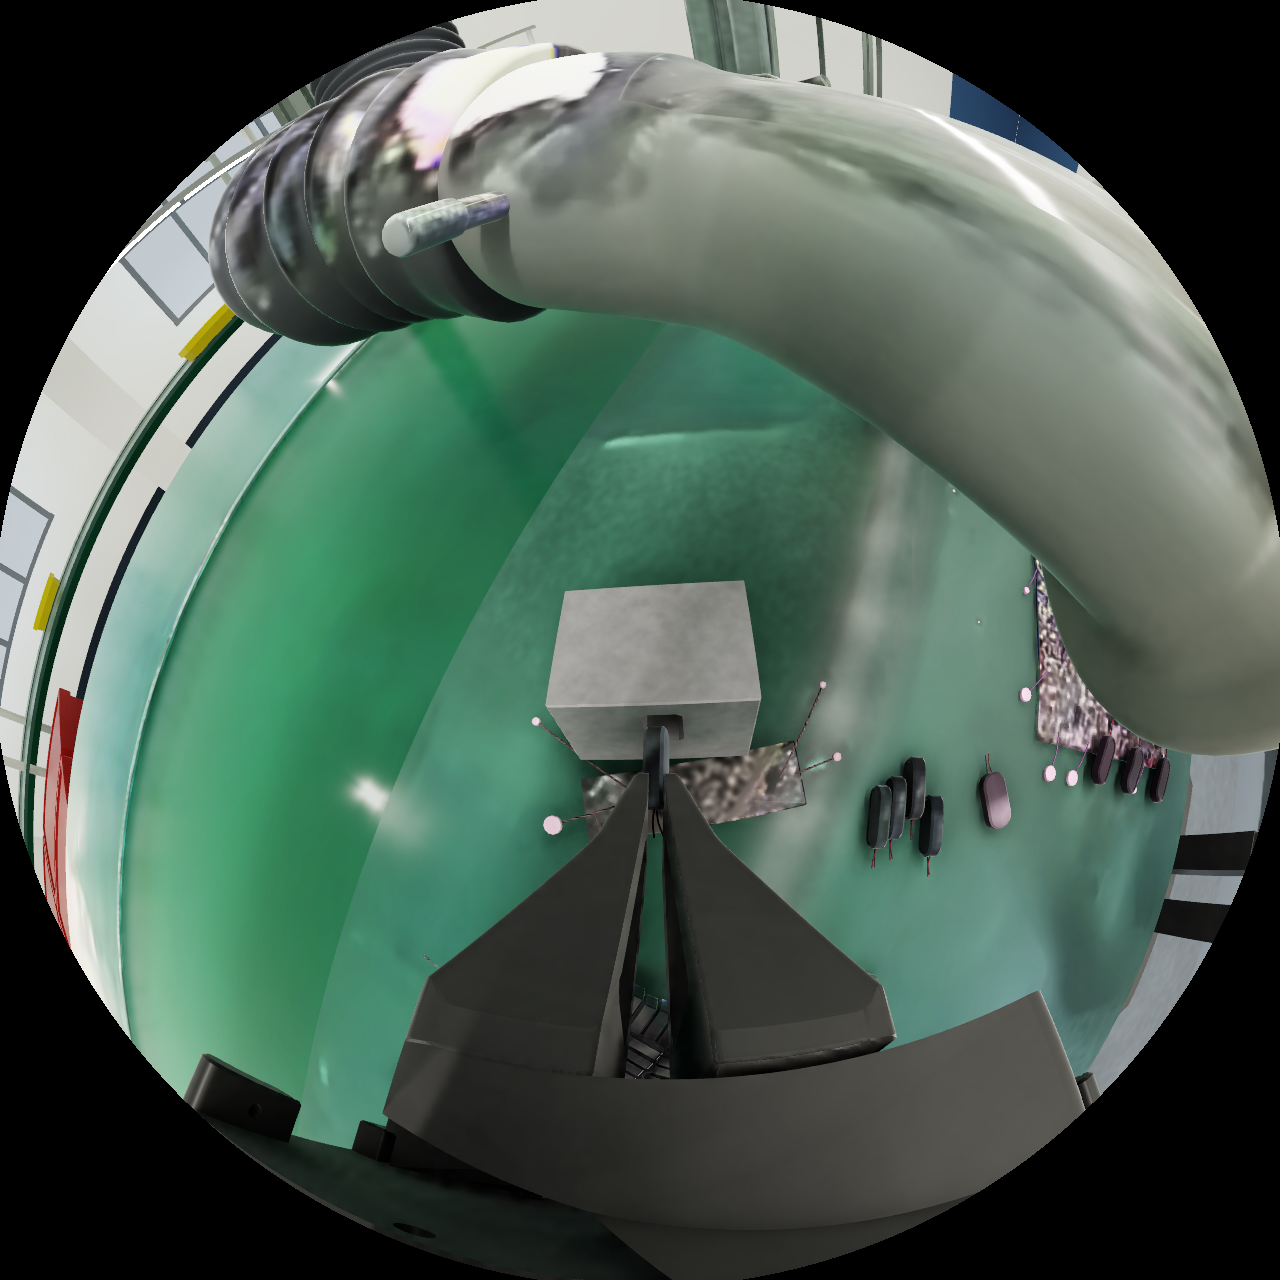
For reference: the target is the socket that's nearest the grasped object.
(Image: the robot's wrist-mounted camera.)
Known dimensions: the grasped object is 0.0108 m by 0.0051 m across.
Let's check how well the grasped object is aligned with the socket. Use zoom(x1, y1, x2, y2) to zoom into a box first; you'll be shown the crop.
zoom(590, 640, 820, 870)
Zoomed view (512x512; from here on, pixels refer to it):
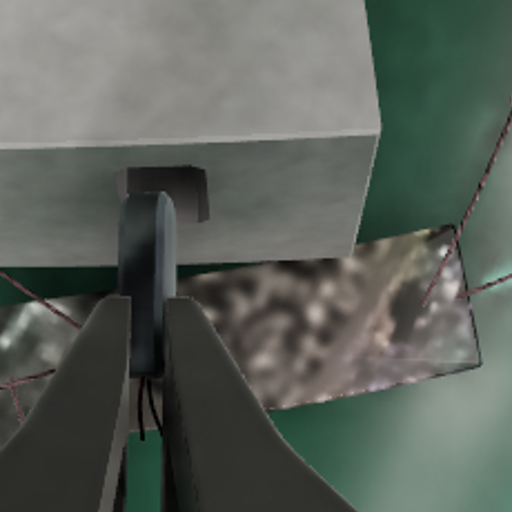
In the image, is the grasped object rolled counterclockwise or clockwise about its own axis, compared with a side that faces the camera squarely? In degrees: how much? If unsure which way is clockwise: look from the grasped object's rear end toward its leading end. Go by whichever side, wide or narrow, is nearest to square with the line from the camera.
10 degrees counterclockwise
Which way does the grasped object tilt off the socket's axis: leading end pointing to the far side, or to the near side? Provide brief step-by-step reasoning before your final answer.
If it were straight, the grasped object would be seen about 65° from end-on
It's seen about 76° from end-on
Its rear end leans 76 - 65 = 11° to the far side, so its leading end points to the near side
Answer: Near side
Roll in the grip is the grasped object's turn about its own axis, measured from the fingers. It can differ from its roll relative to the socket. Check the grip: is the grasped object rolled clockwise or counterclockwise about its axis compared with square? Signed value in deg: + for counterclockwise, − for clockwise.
11
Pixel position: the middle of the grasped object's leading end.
[149, 193]
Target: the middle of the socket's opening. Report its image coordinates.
[163, 197]
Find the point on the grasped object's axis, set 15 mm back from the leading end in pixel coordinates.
[147, 321]
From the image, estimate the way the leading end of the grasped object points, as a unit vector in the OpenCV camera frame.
[0.03, -0.91, 0.42]
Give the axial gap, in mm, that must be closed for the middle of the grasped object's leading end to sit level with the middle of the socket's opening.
0.4 mm
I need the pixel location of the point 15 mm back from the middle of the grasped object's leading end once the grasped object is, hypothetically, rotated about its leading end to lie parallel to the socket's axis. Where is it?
[147, 315]
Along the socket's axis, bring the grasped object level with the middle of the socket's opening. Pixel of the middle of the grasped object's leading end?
[149, 189]
